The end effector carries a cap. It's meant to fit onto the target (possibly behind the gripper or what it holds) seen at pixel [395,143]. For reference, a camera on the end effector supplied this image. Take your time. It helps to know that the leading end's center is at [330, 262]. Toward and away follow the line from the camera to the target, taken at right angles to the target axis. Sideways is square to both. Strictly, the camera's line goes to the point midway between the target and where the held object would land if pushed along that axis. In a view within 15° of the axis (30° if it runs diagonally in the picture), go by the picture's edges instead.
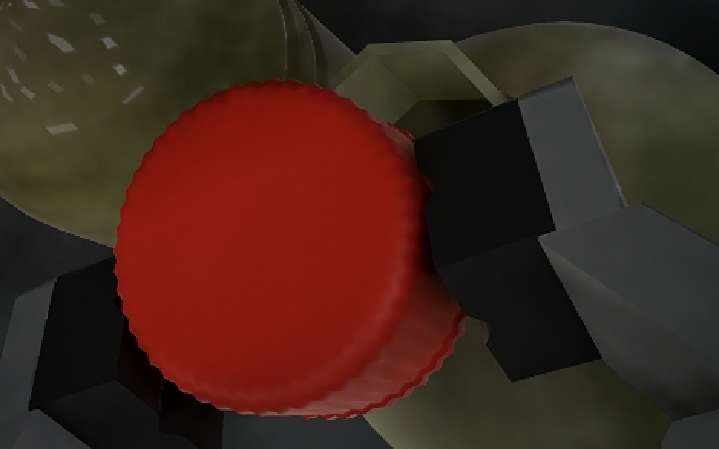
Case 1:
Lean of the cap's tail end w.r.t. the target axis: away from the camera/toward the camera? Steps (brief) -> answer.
Leading end at [330, 262]
10 mm back along its center line: [291, 250]
If it were straight, that would be at [282, 241]
The difference has a component of 11.4 px toward the camera
At about 9.14 px/mm, that's 11.4 / 9.14 = 1.2 mm
Its tail end leans asin(1.2 / 10) = 7° that way, so its leading end points away from the camera
Answer: toward
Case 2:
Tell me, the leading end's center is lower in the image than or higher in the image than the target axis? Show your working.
Leading end at [330, 262], target at [395, 143]
Gap along the axis ≈ 3.5 mm
Pushed straight on, it lands at [345, 268]
Its miss has a component of 133.8 px down in the image
Scale that way ≈ 9.37 px/mm
Offset = 133.8 / 9.37 = 14.3 mm
Answer: lower
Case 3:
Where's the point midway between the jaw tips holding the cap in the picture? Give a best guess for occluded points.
[307, 220]
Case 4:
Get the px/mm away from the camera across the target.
8.2
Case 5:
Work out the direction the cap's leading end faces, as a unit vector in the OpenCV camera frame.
[0.41, 0.23, 0.88]
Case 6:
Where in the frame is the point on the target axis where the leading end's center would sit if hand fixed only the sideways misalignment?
[382, 133]
